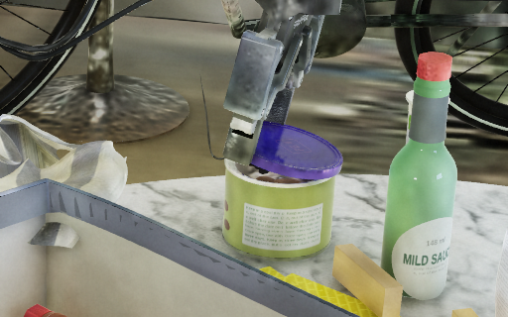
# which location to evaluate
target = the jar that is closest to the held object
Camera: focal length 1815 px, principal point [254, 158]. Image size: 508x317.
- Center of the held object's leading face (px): [284, 153]
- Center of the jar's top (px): [281, 160]
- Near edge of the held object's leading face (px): [283, 175]
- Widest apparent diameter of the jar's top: 114 px
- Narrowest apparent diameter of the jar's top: 46 px
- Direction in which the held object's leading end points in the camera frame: [-0.25, 0.90, 0.36]
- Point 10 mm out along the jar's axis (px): [282, 148]
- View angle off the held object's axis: 69°
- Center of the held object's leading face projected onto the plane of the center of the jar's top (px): [284, 165]
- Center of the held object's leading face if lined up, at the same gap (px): [282, 149]
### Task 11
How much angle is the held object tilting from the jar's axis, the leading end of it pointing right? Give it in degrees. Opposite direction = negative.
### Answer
-12
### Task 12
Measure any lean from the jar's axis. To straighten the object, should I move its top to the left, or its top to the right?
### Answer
Top to the left
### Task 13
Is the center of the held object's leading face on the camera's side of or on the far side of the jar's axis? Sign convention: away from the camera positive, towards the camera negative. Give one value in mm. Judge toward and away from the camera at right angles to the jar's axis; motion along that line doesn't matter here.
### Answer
-8.5
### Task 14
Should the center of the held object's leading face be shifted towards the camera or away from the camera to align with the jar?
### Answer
Away
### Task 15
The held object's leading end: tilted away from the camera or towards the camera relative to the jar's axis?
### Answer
Towards
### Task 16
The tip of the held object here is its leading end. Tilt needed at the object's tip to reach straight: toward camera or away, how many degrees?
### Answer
Away, 2°
